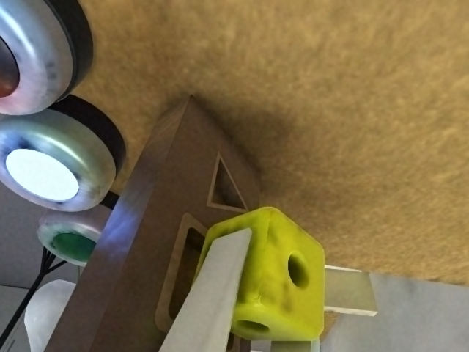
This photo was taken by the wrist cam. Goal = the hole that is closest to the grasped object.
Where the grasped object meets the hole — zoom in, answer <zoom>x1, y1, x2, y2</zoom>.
<zoom>120, 142, 330, 352</zoom>
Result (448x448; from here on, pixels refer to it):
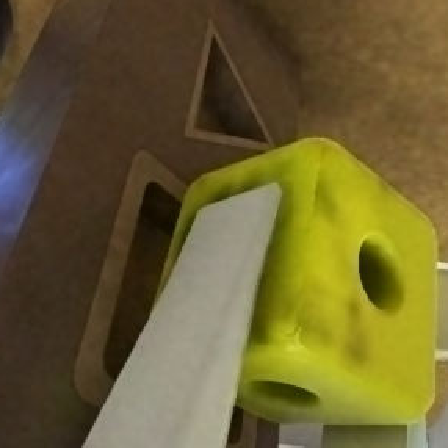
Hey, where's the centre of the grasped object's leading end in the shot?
(228, 298)
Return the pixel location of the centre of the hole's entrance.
(192, 308)
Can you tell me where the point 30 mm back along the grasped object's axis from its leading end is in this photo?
(357, 276)
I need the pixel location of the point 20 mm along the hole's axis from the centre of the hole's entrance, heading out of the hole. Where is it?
(279, 287)
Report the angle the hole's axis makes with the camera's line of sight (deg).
52.0°
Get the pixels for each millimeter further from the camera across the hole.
3.2
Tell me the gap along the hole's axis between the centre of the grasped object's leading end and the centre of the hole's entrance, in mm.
8 mm
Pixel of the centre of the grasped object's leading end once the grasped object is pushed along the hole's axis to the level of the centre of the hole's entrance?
(193, 307)
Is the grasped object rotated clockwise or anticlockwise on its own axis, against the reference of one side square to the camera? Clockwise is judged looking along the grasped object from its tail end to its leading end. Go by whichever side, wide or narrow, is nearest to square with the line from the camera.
clockwise
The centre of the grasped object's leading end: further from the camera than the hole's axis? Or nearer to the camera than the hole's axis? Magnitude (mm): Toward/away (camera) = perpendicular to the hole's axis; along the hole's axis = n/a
0 mm
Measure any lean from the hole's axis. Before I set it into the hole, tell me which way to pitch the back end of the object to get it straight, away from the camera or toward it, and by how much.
Away from the camera by 11.0°
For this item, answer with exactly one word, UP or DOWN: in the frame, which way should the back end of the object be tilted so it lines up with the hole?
UP
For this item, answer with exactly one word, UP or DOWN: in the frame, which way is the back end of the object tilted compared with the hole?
DOWN
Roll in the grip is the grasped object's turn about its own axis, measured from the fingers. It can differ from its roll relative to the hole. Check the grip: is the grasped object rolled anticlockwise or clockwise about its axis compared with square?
anticlockwise
